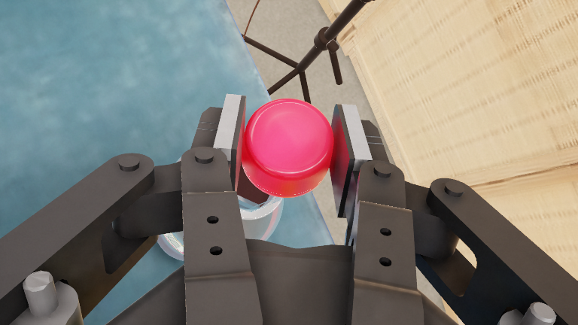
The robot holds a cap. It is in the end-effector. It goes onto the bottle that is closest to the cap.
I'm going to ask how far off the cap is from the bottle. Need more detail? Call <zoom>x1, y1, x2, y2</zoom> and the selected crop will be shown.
<zoom>170, 90, 320, 240</zoom>
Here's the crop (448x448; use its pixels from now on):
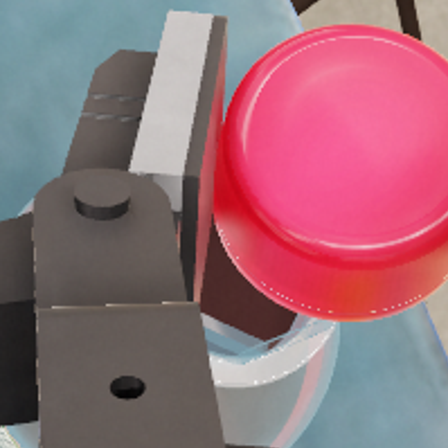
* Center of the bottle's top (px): (265, 246)
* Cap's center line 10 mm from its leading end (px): (352, 162)
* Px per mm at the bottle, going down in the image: 7.9
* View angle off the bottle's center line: 17°
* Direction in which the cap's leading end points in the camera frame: [-0.09, 0.37, 0.92]
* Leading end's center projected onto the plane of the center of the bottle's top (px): (321, 213)
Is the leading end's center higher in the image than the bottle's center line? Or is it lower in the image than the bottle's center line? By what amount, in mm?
4.7 mm higher
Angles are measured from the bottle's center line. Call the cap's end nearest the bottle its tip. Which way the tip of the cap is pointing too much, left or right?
It points too much to the right.
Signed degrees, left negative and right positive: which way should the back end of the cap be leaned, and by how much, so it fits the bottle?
+12°
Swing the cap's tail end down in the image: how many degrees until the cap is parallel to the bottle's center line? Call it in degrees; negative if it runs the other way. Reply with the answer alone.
10
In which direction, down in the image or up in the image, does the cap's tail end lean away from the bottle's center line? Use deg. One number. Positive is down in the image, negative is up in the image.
-10
